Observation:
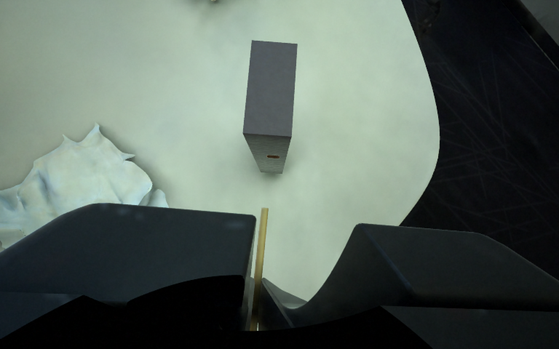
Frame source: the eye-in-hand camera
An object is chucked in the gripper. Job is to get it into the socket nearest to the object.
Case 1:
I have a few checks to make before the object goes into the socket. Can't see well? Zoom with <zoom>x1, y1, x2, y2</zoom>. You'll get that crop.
<zoom>170, 120, 320, 270</zoom>
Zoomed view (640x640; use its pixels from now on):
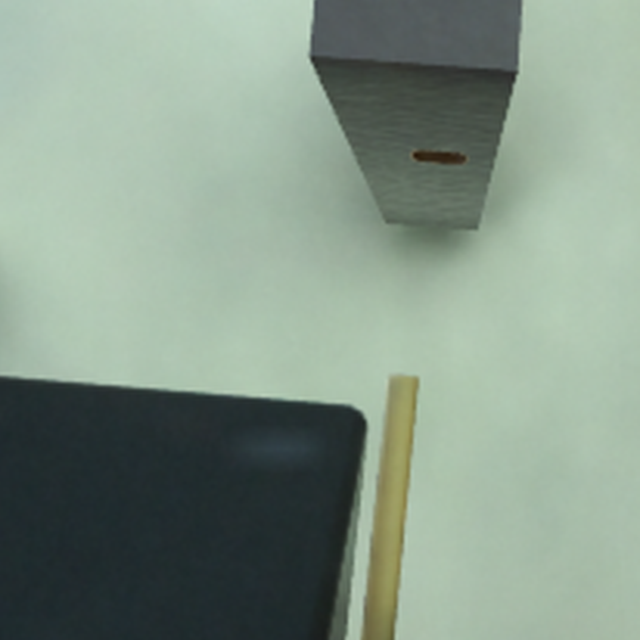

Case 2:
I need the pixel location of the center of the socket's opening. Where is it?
[439, 157]

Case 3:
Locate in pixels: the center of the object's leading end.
[403, 375]

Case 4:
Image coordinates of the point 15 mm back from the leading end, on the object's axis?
[392, 488]

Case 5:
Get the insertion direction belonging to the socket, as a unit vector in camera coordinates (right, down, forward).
[0.07, -0.99, 0.14]

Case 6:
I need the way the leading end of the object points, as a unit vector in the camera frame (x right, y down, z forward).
[0.09, -0.99, 0.12]

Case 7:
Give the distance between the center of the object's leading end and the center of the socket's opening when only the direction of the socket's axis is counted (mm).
30.9

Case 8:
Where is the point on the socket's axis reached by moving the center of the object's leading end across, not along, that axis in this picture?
[423, 375]

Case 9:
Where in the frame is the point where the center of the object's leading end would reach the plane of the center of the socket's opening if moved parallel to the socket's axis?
[420, 151]

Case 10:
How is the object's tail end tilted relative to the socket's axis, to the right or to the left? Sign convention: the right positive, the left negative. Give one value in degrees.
-1

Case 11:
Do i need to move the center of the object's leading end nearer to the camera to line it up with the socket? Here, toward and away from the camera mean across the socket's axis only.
no

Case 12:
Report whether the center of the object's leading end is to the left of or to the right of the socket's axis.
left

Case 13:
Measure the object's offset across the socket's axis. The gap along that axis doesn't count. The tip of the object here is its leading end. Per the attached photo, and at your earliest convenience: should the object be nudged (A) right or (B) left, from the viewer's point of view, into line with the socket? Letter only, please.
A
